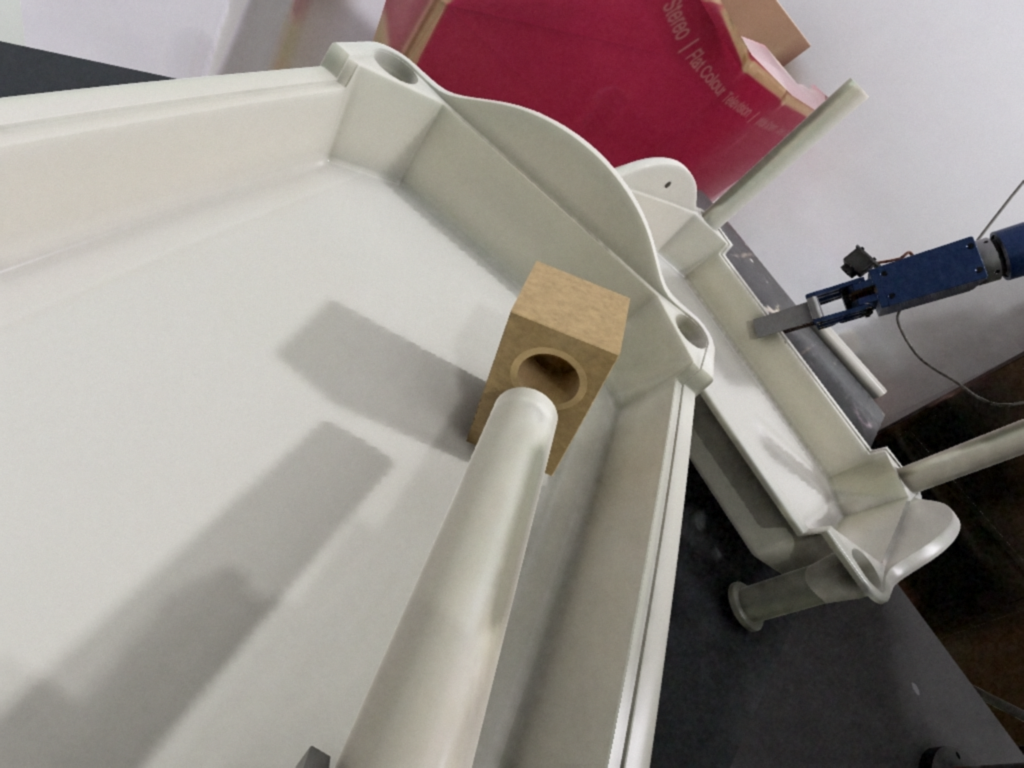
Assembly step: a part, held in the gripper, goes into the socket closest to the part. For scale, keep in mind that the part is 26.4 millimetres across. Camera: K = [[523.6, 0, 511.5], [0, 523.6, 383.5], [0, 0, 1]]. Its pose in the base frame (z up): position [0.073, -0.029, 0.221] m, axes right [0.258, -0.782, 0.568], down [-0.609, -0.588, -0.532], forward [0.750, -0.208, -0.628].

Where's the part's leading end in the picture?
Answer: (525, 414)

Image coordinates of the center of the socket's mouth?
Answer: (548, 380)

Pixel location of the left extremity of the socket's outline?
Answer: (518, 369)

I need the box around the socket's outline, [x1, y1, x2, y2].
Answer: [517, 353, 579, 404]

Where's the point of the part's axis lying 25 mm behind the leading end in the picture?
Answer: (512, 452)

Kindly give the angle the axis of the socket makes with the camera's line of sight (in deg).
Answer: 40

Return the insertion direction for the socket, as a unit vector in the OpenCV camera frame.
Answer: [0.26, -0.61, 0.75]

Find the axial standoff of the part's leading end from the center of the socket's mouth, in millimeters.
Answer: 19

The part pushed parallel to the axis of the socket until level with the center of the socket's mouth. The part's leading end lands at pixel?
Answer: (535, 386)

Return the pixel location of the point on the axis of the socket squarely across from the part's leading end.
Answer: (538, 408)

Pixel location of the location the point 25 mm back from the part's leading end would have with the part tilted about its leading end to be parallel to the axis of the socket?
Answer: (509, 458)

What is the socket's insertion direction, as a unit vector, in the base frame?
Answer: [1.00, 0.00, 0.00]

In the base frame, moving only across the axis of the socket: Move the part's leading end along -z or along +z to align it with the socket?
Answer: +z

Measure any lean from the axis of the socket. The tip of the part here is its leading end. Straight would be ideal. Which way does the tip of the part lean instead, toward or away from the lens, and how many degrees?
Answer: Away from the lens, 8°

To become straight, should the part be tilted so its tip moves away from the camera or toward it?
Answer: It should be tilted so its tip moves toward the camera.

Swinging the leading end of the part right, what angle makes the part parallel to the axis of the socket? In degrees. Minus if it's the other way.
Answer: +1

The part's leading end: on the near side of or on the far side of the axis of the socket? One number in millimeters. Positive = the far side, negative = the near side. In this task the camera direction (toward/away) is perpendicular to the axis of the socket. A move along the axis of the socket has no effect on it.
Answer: +5

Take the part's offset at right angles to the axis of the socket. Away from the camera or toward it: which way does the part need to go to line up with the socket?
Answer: toward

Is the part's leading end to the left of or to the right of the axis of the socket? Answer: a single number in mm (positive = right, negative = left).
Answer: -4

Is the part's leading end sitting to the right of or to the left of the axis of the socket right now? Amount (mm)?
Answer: 4 mm left

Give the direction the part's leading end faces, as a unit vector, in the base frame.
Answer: [0.99, -0.04, -0.13]
